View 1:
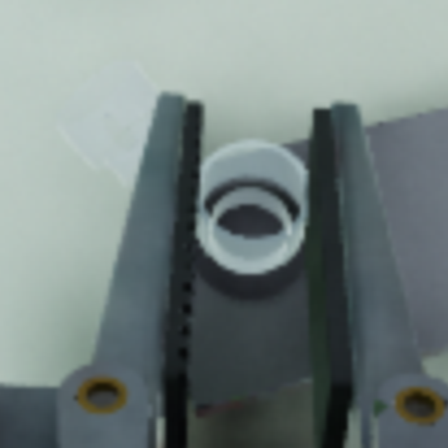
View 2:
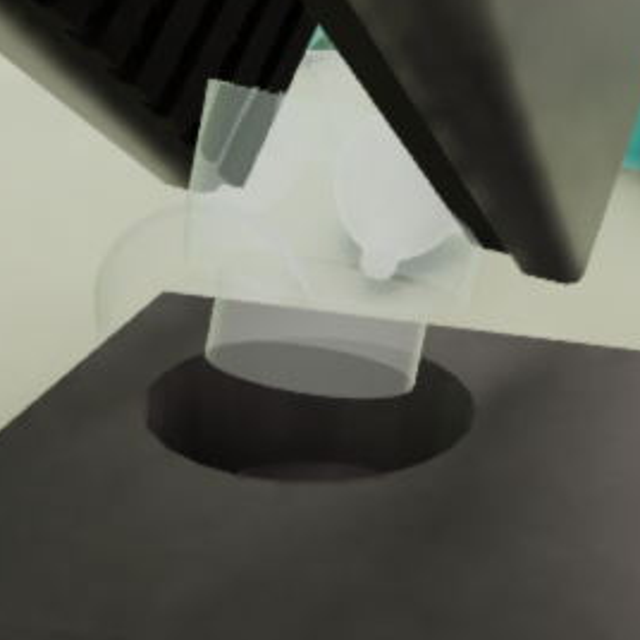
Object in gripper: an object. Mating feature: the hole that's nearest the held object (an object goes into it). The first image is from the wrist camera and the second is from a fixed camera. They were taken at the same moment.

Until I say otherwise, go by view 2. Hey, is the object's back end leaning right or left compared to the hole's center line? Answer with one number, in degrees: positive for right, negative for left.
8
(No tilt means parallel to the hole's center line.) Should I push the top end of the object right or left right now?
Left
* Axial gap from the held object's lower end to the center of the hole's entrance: 2.5 mm
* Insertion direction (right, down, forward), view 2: [-0.11, 0.96, 0.27]
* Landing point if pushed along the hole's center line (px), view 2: [309, 400]
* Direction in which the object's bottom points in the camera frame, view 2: [-0.20, 0.98, 0.05]
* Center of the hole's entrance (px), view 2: [313, 400]
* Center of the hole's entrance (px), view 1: [249, 240]
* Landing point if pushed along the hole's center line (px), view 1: [248, 241]
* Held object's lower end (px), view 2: [311, 368]
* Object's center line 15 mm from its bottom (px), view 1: [252, 199]
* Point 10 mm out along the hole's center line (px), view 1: [250, 228]
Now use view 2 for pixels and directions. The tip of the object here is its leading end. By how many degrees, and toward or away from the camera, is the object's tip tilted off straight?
11 degrees, toward the camera.
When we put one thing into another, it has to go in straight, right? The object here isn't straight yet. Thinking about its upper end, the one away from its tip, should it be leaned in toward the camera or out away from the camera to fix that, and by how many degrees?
In toward the camera, 11 degrees.
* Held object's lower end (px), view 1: [248, 238]
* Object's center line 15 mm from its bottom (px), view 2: [352, 153]
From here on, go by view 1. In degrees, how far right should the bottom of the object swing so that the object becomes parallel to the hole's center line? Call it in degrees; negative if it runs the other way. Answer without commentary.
1
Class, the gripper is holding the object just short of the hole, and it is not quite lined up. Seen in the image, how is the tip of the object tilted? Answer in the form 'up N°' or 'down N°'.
down 13°
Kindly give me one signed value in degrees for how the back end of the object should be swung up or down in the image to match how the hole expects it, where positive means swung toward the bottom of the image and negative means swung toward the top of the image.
+13°
